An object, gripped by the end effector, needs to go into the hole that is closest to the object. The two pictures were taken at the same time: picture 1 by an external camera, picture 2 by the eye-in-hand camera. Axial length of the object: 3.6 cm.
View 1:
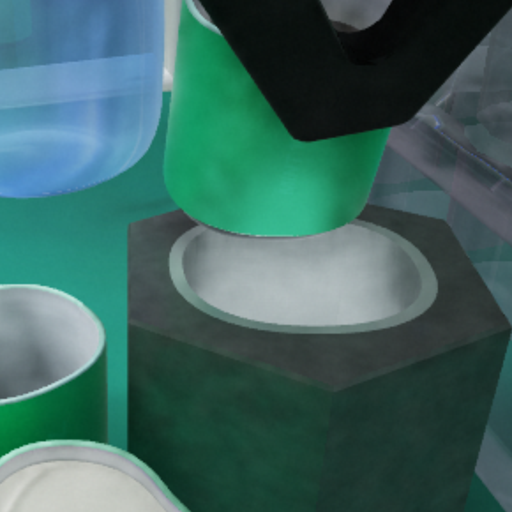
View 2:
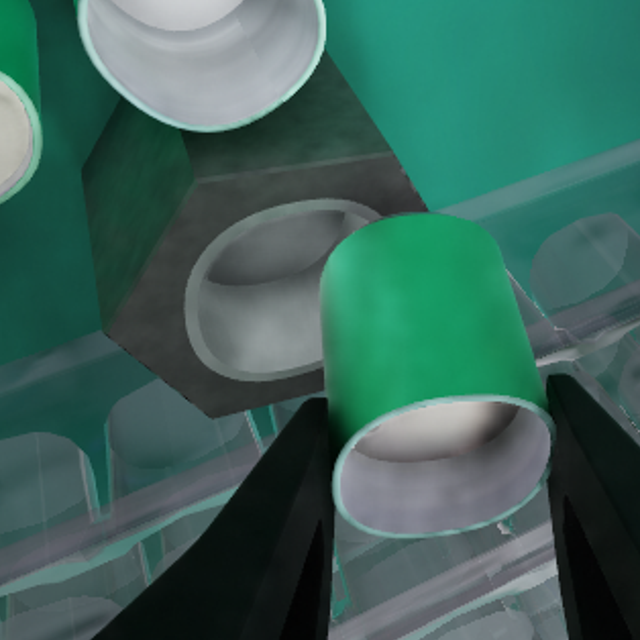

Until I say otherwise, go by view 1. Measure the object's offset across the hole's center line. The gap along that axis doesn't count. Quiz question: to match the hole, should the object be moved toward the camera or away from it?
Toward it

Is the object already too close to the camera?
No

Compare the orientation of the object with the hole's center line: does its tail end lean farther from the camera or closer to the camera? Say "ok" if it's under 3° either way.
Closer

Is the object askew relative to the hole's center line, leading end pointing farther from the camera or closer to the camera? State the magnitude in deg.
13° farther
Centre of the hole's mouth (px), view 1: (296, 266)
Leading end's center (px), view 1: (258, 196)
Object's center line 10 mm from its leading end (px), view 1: (269, 146)
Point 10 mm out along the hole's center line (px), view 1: (303, 205)
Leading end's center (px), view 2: (408, 268)
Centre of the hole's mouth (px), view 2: (297, 295)
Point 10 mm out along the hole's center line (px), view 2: (315, 341)
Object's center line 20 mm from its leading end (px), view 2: (427, 371)
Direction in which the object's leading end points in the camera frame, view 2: [-0.17, -0.61, 0.77]
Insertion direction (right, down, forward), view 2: [-0.40, -0.54, 0.74]
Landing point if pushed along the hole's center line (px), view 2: (401, 257)
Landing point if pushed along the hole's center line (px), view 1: (257, 211)

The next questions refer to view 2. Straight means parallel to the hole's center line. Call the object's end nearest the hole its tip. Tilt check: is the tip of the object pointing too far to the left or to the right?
right
